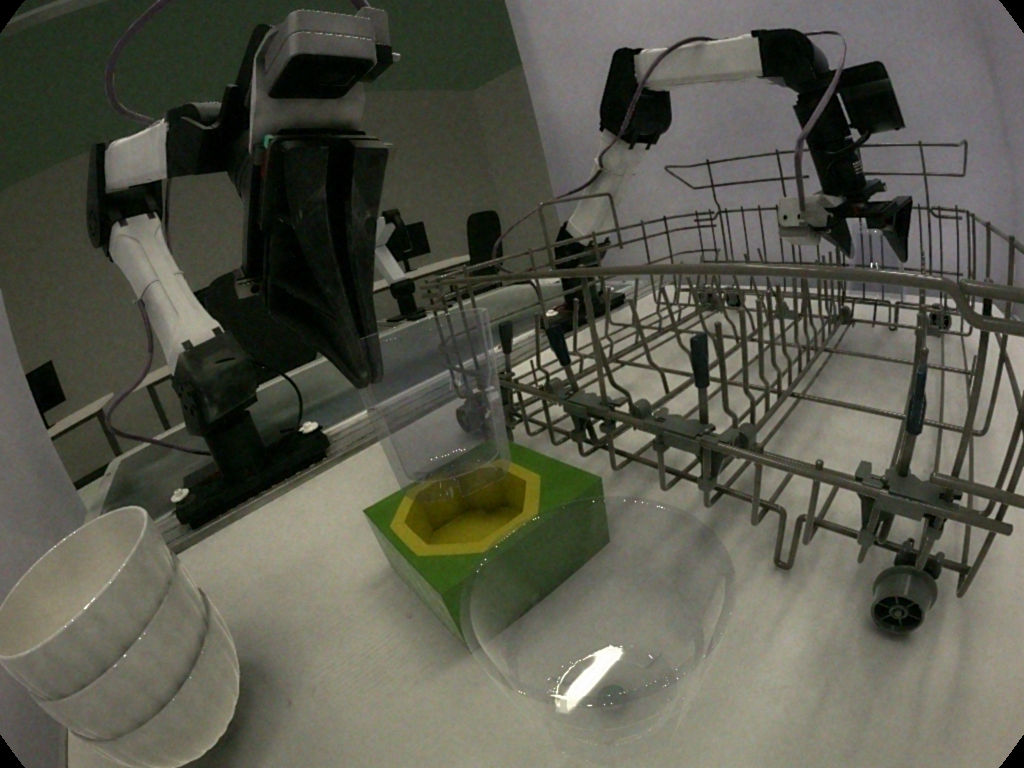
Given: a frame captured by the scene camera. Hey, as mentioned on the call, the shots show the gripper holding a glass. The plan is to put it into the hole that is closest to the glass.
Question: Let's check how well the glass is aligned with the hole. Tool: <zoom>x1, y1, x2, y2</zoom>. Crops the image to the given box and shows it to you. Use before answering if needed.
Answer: <zoom>330, 290, 650, 610</zoom>
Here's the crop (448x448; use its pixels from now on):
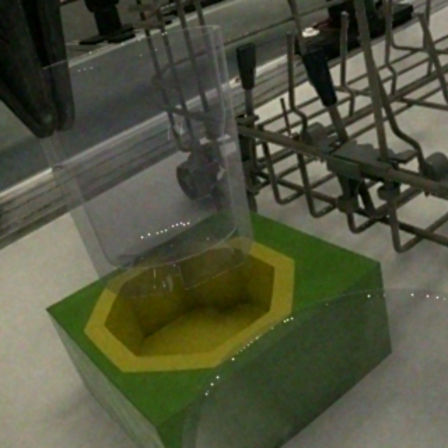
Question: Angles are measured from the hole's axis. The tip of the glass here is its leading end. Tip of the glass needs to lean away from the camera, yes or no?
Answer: Yes
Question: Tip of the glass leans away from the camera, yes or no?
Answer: No
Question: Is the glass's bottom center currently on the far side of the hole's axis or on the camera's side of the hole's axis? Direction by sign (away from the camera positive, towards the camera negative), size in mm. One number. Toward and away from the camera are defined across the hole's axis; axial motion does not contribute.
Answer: 11.6
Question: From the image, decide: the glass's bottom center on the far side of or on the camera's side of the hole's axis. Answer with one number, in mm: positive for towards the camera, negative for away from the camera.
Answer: -11.6
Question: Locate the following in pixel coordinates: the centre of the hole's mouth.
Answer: (189, 297)
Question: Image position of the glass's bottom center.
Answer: (179, 265)
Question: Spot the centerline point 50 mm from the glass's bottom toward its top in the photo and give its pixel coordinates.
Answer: (145, 149)
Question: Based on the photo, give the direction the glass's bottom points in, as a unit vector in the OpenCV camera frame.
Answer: [0.25, 0.96, 0.11]
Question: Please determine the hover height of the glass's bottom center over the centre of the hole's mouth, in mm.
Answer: 9.1 mm
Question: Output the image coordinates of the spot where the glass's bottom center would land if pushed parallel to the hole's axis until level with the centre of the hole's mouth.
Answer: (185, 282)
